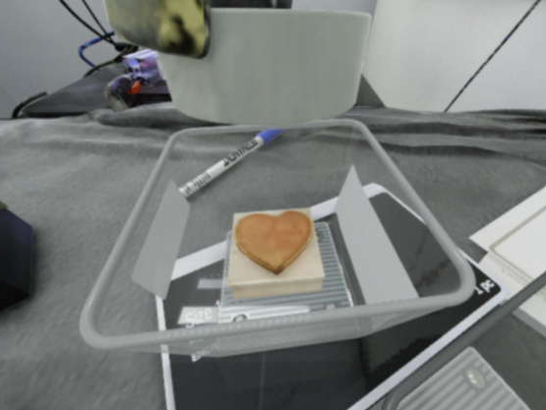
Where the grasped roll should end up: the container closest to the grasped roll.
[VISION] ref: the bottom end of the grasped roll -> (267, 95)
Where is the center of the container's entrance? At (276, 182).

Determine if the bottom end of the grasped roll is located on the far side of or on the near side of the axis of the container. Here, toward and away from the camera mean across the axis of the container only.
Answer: Far side

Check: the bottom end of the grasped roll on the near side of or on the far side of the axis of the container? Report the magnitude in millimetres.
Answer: Far side, 9.0 mm

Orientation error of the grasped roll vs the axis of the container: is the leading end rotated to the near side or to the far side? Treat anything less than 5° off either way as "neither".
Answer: Near side

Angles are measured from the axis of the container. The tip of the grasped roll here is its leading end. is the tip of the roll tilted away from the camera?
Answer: no

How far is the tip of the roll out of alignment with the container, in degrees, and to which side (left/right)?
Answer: 2 degrees, left

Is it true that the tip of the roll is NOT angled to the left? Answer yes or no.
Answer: no
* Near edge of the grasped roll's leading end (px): (269, 126)
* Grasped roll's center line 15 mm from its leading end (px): (263, 33)
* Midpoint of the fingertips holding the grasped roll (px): (207, 47)
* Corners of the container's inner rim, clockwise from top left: (176, 130), (357, 119), (482, 290), (72, 342)
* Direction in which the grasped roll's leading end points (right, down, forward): [-0.01, 0.76, 0.65]
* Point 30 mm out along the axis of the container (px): (270, 98)
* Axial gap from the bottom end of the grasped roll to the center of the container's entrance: 27.7 mm
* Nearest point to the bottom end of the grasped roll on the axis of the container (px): (271, 107)
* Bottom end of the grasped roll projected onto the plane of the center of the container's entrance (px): (273, 168)
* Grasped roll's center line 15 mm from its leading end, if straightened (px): (262, 34)
